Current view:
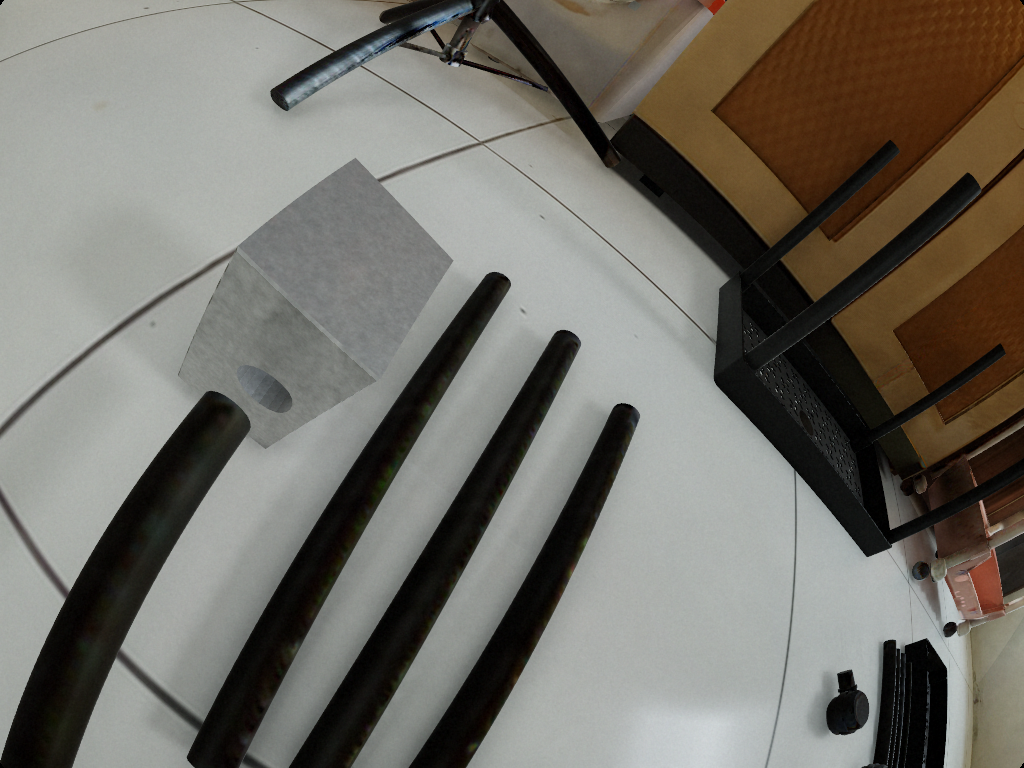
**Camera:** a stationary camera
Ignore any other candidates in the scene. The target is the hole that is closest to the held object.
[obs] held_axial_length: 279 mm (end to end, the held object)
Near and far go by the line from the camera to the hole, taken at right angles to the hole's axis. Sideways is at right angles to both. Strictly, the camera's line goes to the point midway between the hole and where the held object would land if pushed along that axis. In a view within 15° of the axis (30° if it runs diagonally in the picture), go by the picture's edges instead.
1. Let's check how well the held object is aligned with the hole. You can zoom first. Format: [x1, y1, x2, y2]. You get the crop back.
[20, 240, 340, 560]
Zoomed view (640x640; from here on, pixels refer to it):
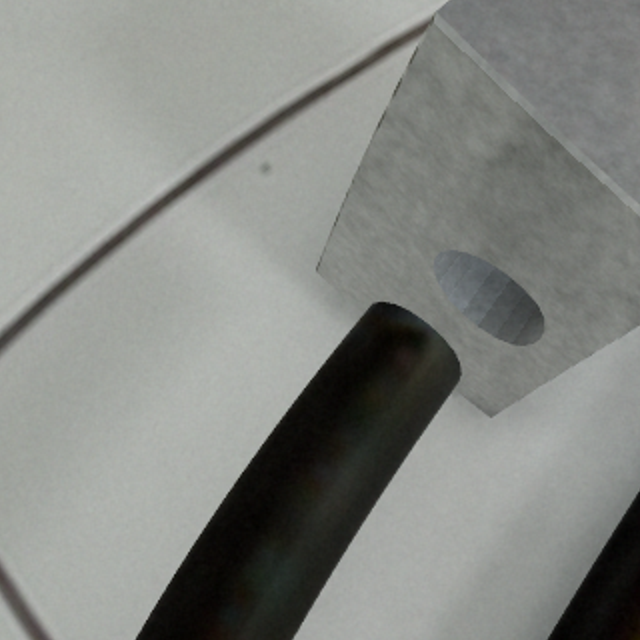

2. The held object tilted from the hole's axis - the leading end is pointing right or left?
Right

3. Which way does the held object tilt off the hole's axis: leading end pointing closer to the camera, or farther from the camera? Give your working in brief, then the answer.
If it were straight, the held object would be seen about 70° from end-on
It's seen about 65° from end-on
Its rear end leans 70 - 65 = 5° closer to the camera, so its leading end points farther from the camera
So: Farther

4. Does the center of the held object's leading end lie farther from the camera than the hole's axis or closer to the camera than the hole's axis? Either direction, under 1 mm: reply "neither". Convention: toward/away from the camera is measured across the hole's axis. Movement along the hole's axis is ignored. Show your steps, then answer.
Leading end at [414, 346], hole at [489, 299]
Gap along the axis ≈ 15.7 mm
Pushed straight in, it lands at [470, 270]
Its miss has a component of 11.3 px closer to the camera
Scale that way ≈ 2.71 px/mm
Offset = 11.3 / 2.71 = 4.2 mm
So: Closer

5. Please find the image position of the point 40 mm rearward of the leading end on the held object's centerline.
[260, 567]

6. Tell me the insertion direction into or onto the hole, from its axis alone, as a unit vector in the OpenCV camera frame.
[0.23, -0.72, 0.66]

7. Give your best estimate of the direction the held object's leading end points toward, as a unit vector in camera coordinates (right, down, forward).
[0.20, -0.66, 0.73]

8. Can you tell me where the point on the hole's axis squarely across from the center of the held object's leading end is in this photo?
[436, 375]

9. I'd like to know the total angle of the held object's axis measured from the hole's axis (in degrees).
5°
